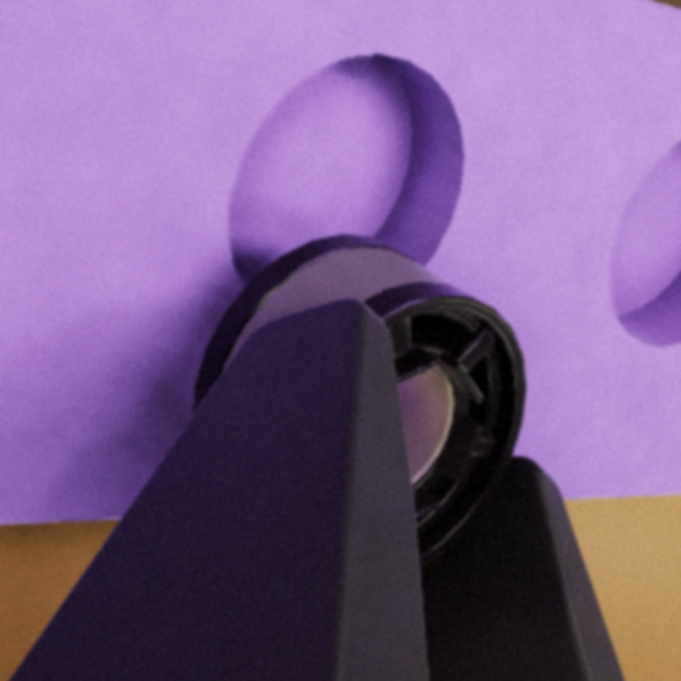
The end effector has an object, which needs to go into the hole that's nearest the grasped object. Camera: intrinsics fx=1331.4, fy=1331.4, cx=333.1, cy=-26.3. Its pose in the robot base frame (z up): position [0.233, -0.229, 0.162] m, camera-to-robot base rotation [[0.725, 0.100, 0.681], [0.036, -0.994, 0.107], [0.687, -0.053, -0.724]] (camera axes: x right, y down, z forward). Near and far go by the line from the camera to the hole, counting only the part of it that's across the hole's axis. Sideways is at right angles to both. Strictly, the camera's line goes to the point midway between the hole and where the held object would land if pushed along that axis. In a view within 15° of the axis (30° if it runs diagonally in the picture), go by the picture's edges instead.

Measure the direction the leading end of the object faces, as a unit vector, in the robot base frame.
[0.10, 0.27, -0.96]
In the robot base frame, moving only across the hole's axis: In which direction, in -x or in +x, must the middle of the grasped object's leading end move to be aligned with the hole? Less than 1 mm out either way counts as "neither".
+x
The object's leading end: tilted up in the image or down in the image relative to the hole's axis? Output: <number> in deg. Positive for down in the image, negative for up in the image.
1
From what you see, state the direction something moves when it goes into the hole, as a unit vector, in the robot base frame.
[0.12, 0.28, -0.95]
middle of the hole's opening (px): (352, 192)
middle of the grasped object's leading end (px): (317, 369)
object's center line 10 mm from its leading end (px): (384, 421)
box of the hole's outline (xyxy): [227, 53, 464, 327]
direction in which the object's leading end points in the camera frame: [-0.57, -0.21, 0.79]
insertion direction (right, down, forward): [-0.55, -0.21, 0.80]
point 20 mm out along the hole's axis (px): (490, 276)
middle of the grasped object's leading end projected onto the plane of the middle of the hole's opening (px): (286, 343)
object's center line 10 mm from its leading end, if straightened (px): (381, 422)
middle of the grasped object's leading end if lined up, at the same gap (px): (386, 212)
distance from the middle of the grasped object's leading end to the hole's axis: 15.4 mm
